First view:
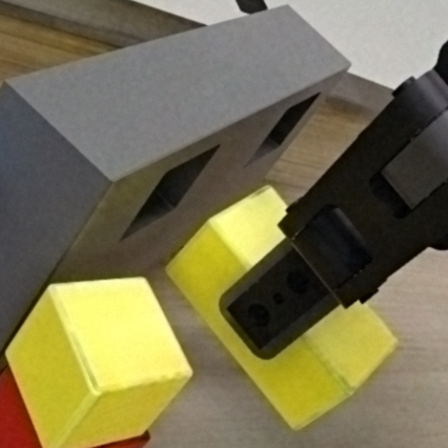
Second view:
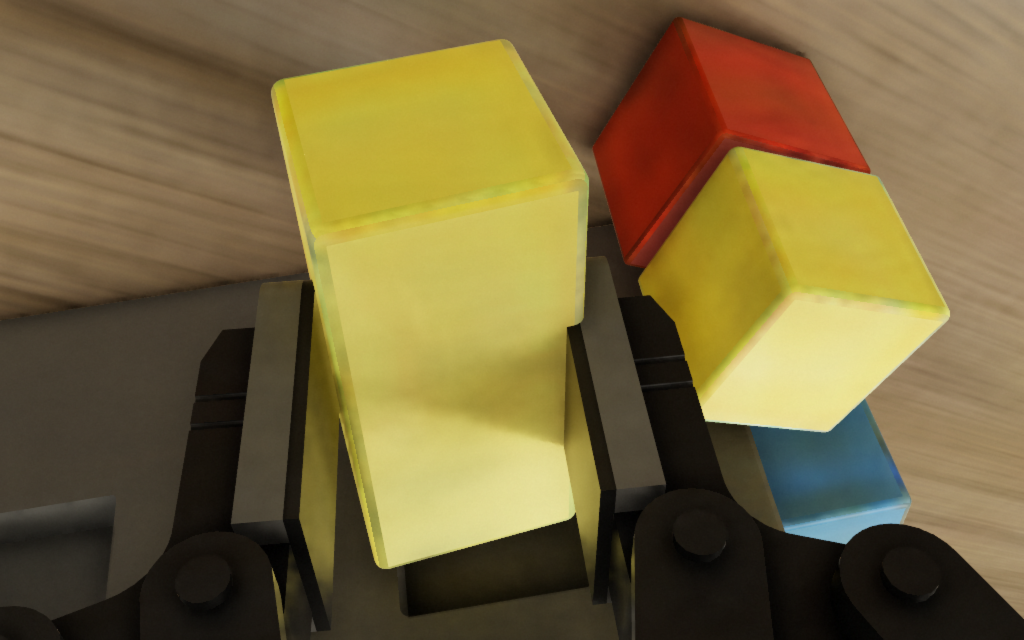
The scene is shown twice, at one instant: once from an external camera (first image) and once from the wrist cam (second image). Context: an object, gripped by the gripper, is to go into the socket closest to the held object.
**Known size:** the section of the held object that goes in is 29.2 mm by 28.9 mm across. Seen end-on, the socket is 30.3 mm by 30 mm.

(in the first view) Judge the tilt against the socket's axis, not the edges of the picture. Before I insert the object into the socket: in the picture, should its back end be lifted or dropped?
Lifted

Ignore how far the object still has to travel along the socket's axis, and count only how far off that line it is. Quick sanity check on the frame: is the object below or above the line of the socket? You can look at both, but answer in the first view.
Above

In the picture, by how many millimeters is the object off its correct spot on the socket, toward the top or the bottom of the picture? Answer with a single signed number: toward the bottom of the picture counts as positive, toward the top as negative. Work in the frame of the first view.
-2 mm

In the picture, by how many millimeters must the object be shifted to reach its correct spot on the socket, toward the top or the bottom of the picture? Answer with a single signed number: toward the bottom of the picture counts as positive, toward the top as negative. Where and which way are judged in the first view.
+2 mm

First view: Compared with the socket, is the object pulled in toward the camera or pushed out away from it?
Pushed out

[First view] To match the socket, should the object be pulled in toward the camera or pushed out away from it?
Pulled in

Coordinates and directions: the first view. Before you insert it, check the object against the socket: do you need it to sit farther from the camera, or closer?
Closer
